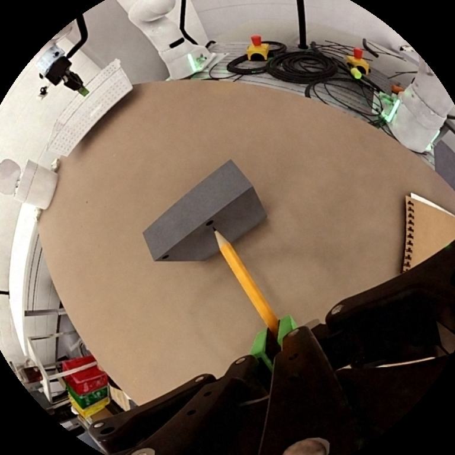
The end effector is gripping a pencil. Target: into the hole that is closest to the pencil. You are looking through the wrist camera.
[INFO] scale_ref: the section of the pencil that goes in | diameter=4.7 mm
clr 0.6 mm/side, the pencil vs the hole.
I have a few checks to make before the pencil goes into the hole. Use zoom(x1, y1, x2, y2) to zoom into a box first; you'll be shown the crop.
zoom(160, 180, 260, 280)
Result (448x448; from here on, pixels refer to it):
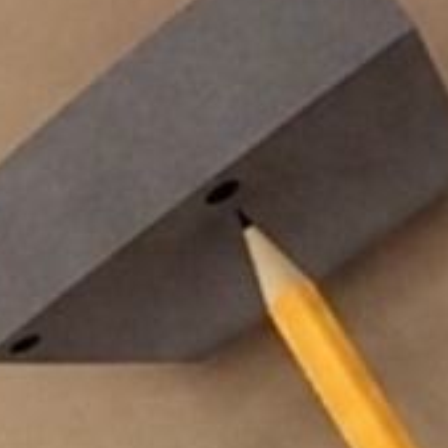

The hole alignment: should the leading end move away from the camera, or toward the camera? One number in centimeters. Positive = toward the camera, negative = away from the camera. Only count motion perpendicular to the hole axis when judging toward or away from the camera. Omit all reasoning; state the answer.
0.3

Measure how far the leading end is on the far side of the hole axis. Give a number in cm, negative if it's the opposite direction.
0.3

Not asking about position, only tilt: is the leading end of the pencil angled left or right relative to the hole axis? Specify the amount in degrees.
0°
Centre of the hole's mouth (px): (223, 192)
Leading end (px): (236, 208)
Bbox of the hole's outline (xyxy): [205, 179, 240, 204]
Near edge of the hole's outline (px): (218, 185)
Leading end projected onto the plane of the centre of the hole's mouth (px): (230, 197)
